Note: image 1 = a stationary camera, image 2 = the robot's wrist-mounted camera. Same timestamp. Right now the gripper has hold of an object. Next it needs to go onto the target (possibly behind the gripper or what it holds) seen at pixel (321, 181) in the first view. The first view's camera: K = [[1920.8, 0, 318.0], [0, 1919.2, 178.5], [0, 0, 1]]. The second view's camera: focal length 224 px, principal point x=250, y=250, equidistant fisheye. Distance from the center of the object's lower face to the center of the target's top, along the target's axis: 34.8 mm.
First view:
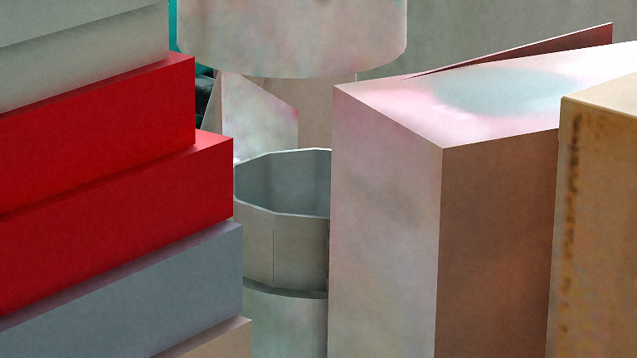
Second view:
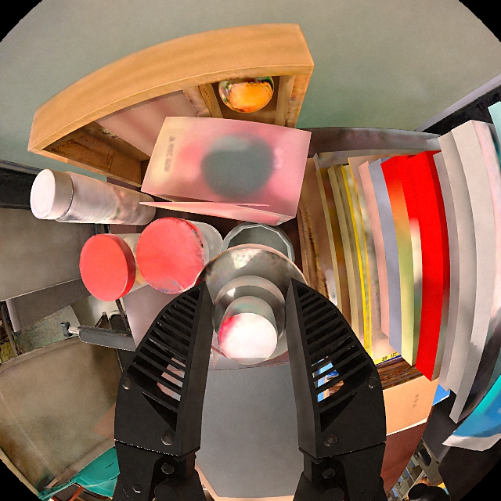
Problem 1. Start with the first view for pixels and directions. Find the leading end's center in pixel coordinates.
x=291, y=41
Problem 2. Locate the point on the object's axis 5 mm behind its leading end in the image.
x=291, y=23
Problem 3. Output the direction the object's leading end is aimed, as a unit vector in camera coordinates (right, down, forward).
[-0.01, 0.93, 0.37]
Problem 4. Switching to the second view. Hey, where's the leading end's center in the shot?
x=251, y=297
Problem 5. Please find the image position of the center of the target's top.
x=256, y=261
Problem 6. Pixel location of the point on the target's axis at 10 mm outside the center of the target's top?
x=255, y=263
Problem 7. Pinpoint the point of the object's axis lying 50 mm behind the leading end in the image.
x=247, y=334
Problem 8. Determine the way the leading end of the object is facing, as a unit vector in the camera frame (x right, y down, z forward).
[0.03, -0.06, 1.00]
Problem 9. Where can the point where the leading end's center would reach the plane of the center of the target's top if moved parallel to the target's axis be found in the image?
x=253, y=283
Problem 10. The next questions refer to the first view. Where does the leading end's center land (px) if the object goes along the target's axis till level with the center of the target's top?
x=290, y=163
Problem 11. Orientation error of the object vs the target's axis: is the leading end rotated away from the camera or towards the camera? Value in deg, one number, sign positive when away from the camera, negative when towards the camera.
2
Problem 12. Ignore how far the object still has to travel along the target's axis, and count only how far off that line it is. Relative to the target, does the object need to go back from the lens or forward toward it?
Forward toward the lens, 13.6 mm.
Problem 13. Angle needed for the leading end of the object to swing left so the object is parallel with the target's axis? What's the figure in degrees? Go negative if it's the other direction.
0
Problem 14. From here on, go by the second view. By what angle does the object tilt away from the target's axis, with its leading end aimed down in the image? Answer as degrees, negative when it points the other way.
1
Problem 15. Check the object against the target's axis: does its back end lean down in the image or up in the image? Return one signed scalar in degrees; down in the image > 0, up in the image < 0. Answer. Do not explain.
-1
